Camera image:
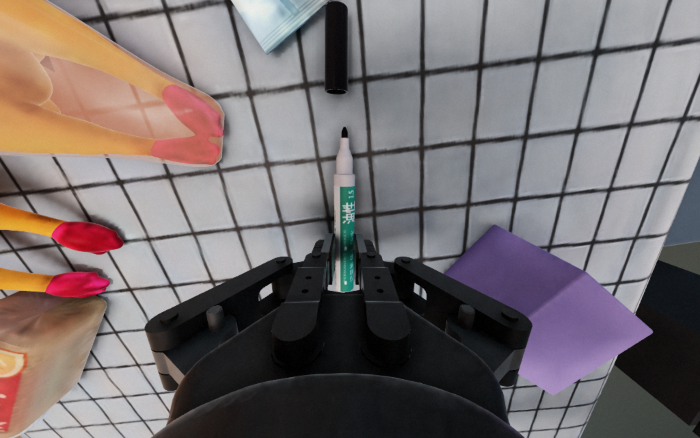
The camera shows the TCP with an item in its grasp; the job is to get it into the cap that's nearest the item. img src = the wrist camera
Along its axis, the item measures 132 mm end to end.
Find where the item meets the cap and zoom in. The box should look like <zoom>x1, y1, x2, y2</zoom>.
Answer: <zoom>270, 50, 390, 170</zoom>
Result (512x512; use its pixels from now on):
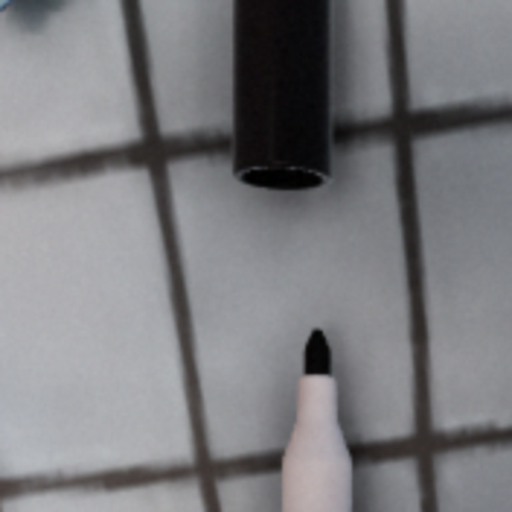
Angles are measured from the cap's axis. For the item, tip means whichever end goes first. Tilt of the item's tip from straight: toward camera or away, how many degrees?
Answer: Away, 6°
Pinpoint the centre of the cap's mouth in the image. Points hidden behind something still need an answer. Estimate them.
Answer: [282, 179]
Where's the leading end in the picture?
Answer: [317, 330]
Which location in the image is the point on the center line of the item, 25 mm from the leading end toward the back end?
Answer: [317, 492]
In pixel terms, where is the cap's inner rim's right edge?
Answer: [322, 180]
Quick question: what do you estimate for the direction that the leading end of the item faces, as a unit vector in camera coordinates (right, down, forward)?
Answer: [0.01, -0.97, -0.24]
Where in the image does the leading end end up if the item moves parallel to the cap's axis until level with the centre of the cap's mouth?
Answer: [318, 183]
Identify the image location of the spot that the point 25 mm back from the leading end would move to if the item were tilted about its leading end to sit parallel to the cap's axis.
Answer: [315, 491]
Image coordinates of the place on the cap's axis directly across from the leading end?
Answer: [282, 328]
